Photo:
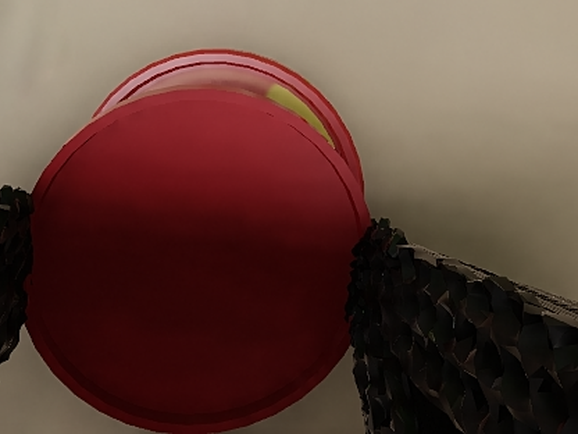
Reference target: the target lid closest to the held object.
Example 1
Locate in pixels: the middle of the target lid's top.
(215, 198)

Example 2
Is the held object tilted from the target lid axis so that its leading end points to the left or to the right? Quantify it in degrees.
8.1° left

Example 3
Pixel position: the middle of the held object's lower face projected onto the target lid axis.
(206, 226)

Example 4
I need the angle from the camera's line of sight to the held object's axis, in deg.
25.2

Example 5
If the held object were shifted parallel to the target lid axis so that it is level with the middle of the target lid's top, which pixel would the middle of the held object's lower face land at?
(208, 221)

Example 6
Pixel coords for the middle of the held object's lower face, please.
(198, 252)

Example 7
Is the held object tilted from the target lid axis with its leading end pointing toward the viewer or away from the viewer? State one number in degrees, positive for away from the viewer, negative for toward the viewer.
-1.7

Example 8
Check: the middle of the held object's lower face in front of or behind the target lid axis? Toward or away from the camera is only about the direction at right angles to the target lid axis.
Behind

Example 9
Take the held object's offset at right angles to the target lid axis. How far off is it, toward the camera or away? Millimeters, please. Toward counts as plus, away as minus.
-4.0 mm
